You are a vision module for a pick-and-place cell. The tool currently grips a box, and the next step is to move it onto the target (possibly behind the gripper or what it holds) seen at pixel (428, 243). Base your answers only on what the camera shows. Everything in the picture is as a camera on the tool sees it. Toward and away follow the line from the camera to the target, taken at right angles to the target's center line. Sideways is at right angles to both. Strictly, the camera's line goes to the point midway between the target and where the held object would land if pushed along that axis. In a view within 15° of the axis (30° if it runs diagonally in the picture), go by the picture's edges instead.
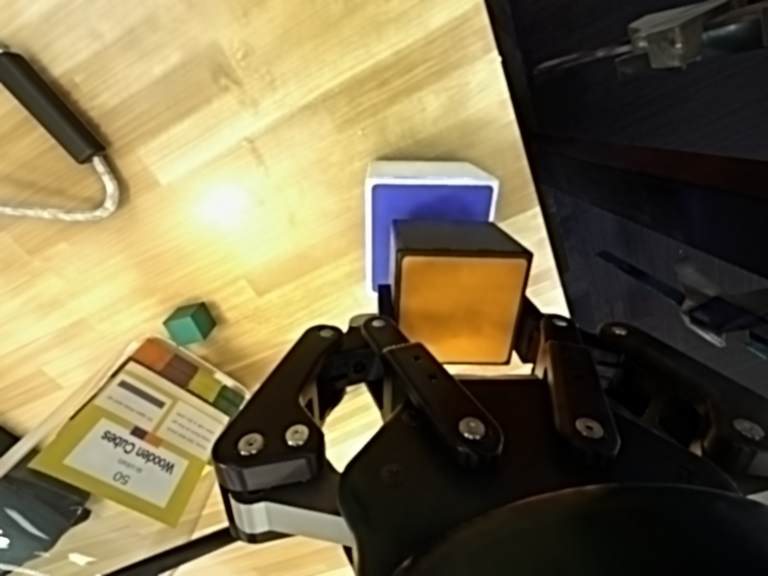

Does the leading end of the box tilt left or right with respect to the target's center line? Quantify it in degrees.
left, 1 degree

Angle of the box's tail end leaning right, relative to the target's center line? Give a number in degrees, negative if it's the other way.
1

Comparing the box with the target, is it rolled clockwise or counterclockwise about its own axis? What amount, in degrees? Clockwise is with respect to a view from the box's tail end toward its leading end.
clockwise, 1 degree

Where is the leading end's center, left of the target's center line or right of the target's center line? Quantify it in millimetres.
0 mm

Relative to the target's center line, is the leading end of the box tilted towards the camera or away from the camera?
away

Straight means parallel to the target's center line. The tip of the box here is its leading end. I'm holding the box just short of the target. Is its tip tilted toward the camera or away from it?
Away from the camera.

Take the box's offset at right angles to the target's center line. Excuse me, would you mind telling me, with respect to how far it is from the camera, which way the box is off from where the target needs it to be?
Too far from the camera

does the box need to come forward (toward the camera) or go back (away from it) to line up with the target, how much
forward, 12 mm

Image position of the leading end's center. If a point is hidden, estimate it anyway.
[437, 267]

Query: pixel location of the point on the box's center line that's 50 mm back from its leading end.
[456, 308]

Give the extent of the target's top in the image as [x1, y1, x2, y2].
[365, 177, 500, 297]

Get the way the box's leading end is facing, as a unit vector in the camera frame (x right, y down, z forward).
[-0.01, -0.41, 0.91]

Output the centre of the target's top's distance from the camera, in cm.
19.9 cm

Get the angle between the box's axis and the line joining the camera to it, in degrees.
23 degrees

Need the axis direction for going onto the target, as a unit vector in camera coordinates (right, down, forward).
[-0.01, -0.46, 0.89]

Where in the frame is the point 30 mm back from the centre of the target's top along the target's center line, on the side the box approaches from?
[436, 263]

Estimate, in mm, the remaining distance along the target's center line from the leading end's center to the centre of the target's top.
10 mm

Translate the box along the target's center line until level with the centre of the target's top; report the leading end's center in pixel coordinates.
[435, 260]
